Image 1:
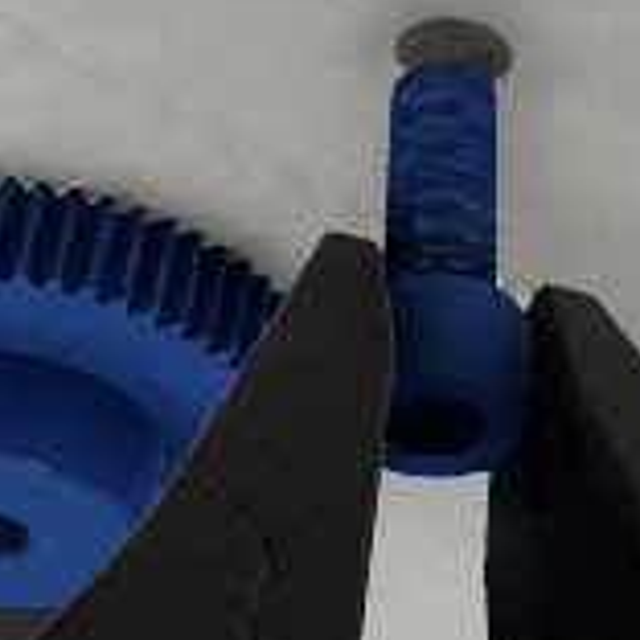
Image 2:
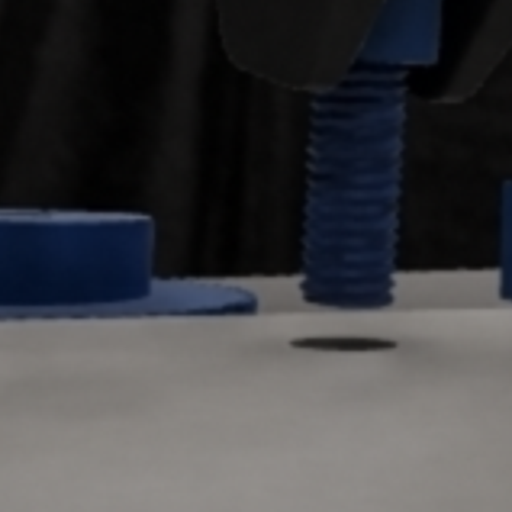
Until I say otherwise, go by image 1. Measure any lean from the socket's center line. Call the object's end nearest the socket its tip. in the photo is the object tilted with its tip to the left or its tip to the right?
left
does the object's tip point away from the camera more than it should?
yes
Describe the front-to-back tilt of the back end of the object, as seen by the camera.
Leaning toward the camera
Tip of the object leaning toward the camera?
No
